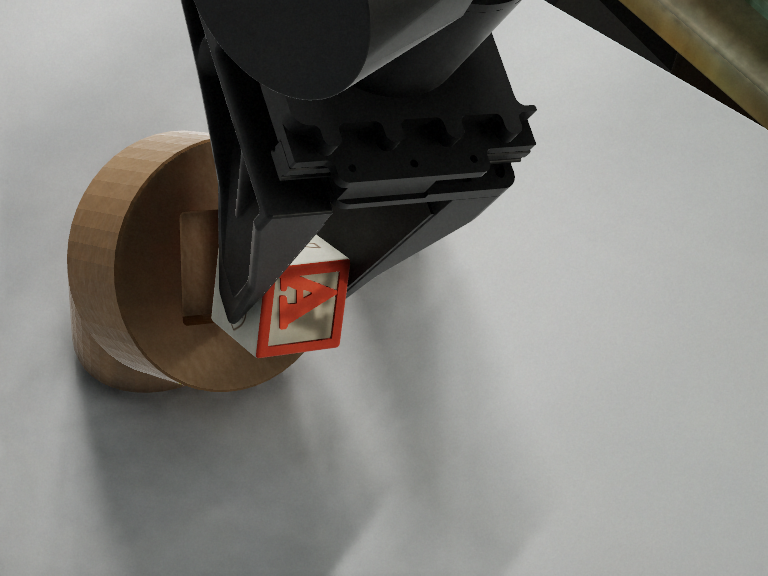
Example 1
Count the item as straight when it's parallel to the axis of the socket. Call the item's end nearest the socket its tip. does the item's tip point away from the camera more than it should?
no
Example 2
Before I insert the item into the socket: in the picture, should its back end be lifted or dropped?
Lifted
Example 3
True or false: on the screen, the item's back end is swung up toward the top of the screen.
False
